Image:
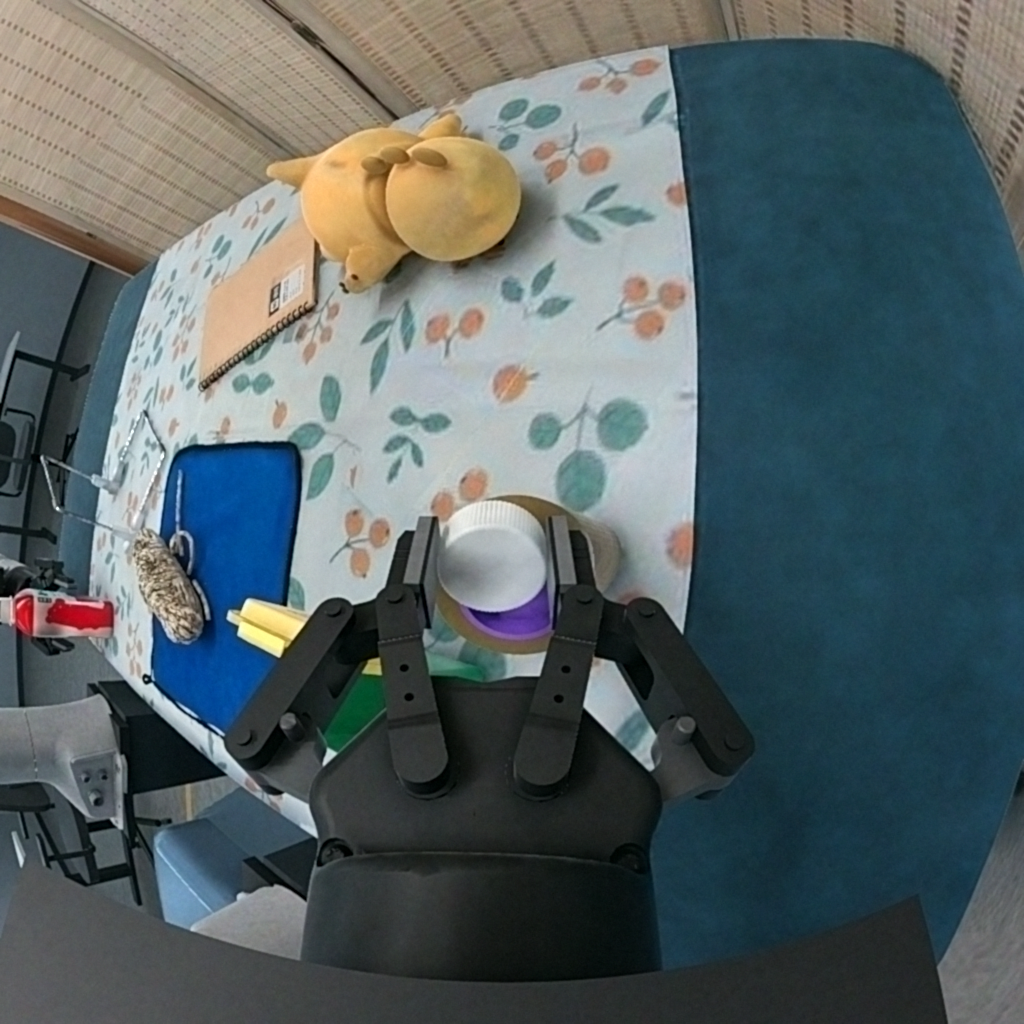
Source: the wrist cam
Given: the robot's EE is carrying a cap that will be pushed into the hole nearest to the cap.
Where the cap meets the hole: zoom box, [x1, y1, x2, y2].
[270, 330, 650, 710]
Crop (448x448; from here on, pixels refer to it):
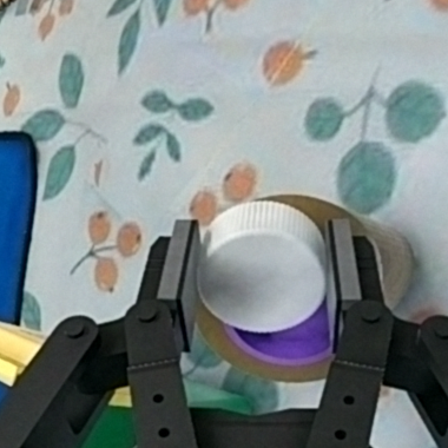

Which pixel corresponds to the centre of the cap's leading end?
(263, 254)

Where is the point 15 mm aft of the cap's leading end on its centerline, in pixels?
(261, 282)

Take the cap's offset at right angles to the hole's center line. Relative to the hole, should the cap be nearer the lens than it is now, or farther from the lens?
Farther

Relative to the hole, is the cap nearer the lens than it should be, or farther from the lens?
Nearer

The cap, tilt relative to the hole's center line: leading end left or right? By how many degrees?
left, 6 deg

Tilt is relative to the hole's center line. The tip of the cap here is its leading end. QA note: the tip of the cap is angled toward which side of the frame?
Left

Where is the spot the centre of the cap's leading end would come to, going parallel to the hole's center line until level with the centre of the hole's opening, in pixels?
(264, 250)

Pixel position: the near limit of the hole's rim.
(295, 272)

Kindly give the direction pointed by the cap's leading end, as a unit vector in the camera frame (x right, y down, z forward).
[0.00, -0.53, 0.85]

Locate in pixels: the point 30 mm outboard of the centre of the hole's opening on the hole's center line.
(277, 378)

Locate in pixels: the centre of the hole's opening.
(286, 318)

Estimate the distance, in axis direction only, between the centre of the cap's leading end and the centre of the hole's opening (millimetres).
2.5 mm
